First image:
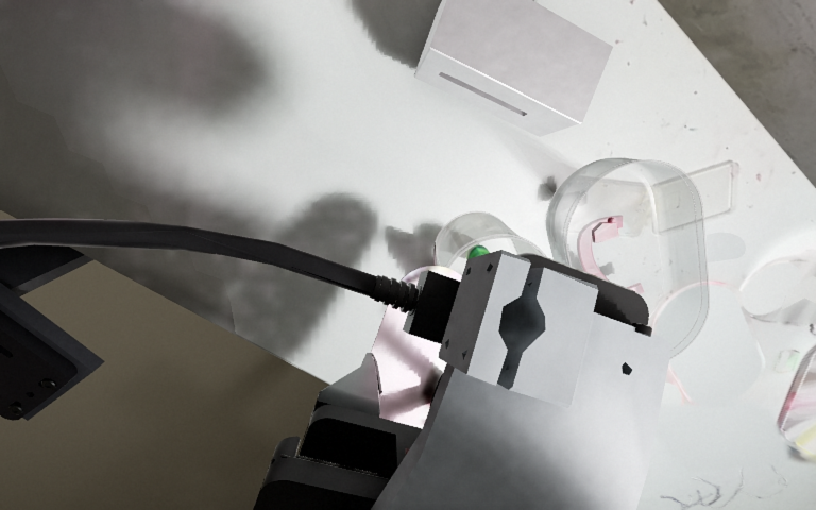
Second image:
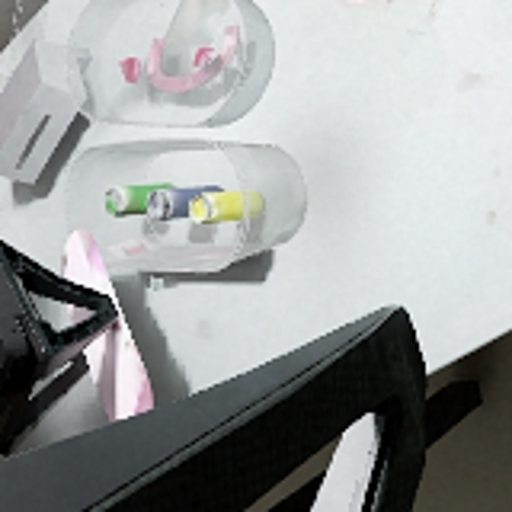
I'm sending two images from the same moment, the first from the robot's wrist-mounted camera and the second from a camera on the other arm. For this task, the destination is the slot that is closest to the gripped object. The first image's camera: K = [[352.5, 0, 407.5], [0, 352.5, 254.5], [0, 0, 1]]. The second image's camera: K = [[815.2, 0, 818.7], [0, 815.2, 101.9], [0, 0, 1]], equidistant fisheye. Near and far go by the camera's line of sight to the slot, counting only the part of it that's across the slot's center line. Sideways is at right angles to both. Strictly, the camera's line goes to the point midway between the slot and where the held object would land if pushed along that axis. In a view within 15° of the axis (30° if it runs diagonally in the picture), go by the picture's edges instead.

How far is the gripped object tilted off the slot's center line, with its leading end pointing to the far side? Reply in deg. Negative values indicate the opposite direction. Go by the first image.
1
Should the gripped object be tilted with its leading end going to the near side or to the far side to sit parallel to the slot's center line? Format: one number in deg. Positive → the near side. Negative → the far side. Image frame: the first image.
1
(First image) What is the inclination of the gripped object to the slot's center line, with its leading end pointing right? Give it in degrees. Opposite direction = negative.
-1
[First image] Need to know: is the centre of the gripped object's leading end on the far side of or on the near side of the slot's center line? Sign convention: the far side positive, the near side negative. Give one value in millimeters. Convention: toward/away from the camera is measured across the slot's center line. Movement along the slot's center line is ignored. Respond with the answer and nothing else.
1.7
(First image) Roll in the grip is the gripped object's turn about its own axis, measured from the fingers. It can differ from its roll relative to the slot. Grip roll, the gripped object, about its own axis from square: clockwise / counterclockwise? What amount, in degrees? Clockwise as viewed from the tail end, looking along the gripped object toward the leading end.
2 deg clockwise
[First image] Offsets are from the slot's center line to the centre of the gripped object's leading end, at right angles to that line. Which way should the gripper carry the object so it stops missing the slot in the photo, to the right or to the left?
It should carry it to the left.
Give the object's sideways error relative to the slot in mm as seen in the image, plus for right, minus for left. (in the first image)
+14.9 mm
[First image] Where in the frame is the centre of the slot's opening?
[484, 94]
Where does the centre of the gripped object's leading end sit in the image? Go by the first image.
[447, 267]
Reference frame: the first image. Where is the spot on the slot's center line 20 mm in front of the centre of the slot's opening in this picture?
[470, 131]
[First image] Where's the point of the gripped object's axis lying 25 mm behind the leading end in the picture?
[431, 310]
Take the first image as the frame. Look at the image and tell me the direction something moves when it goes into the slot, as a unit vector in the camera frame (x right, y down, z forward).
[0.35, -0.93, -0.08]
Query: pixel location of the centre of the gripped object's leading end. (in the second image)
[69, 238]
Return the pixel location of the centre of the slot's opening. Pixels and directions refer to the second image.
[32, 142]
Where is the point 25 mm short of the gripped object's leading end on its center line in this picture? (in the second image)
[80, 272]
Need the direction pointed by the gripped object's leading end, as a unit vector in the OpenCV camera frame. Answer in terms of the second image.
[-0.69, -0.67, 0.28]
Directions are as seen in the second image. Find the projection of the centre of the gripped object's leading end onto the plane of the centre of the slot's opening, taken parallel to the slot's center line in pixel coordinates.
[38, 125]
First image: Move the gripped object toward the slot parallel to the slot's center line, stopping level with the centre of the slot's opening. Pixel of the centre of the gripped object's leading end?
[510, 105]
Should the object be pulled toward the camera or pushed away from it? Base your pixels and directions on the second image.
pushed
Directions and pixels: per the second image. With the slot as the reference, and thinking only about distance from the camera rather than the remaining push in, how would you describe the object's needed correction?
Further from the camera
